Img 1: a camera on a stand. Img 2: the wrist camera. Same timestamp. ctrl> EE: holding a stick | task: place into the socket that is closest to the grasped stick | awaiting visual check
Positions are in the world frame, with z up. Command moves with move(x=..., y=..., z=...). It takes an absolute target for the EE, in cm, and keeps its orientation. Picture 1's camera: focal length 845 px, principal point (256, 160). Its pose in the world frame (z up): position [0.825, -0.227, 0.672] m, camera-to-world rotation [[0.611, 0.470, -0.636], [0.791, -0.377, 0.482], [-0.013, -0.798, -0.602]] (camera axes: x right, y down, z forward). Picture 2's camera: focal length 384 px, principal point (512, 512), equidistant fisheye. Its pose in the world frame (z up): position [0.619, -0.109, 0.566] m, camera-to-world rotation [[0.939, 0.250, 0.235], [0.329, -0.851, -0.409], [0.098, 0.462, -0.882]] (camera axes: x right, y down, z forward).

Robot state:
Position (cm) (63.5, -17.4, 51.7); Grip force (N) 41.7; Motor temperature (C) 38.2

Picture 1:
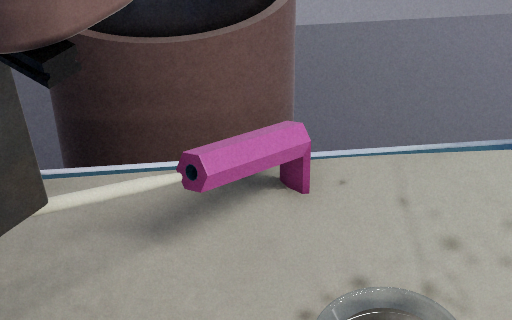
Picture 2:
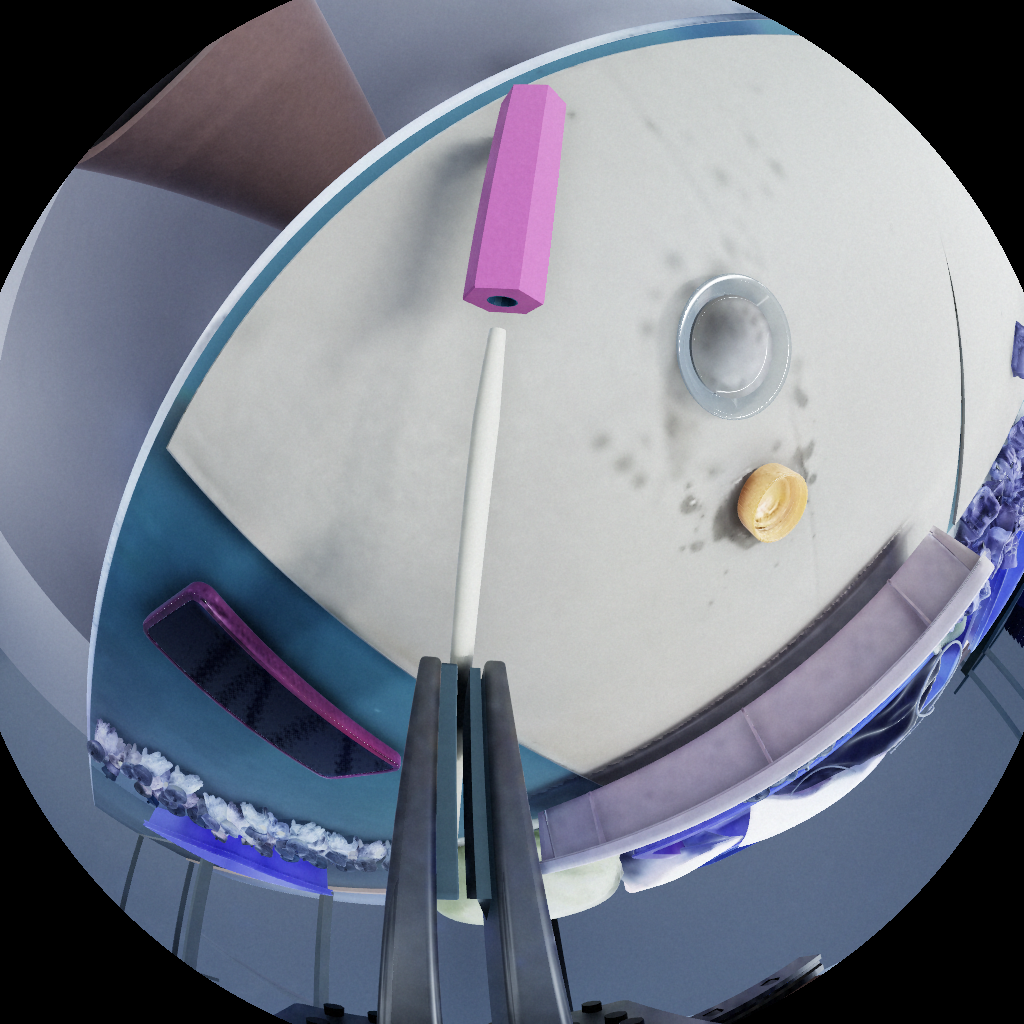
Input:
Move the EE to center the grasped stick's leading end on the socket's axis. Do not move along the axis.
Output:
move(x=63.5, y=-17.4, z=51.7)
